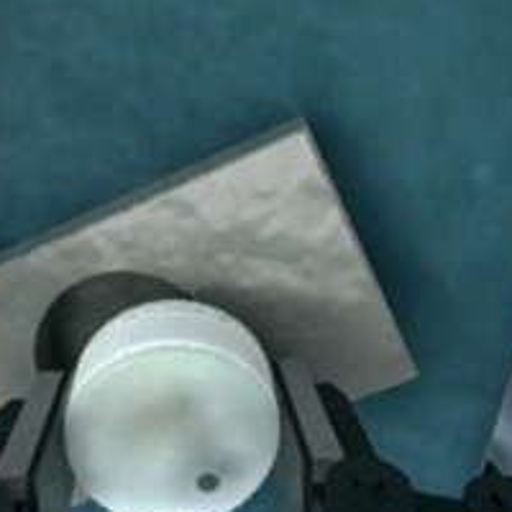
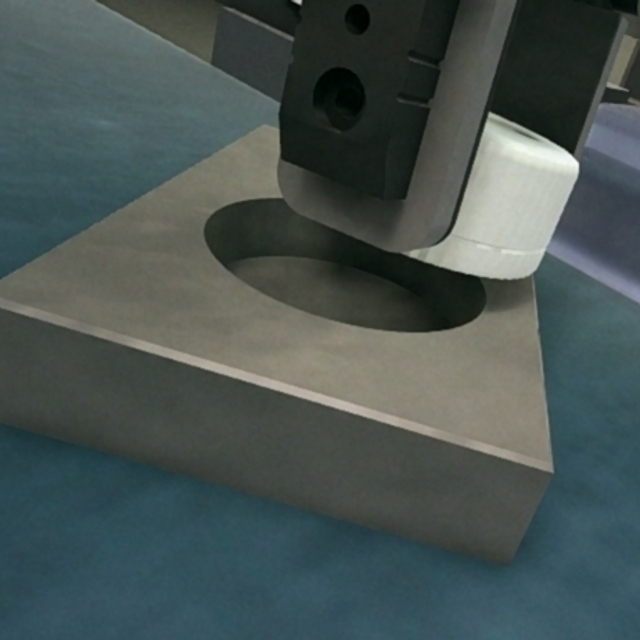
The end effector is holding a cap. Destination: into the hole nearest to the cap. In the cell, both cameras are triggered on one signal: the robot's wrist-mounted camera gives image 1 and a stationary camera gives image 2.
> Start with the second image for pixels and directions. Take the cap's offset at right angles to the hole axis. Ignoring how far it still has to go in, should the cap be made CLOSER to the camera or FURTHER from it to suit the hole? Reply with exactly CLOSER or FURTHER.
CLOSER

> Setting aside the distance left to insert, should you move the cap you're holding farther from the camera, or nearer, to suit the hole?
Nearer

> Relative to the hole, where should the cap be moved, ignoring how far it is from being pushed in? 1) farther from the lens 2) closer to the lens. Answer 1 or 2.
2

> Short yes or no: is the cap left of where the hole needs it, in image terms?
No

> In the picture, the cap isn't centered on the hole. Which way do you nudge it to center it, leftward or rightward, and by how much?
Leftward, 7.3 mm

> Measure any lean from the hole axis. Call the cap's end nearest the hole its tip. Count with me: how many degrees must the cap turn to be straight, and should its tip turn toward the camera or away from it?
4 degrees, away from the camera.

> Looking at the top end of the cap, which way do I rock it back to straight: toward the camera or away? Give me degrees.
Toward the camera, 4°

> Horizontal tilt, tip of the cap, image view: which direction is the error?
Left
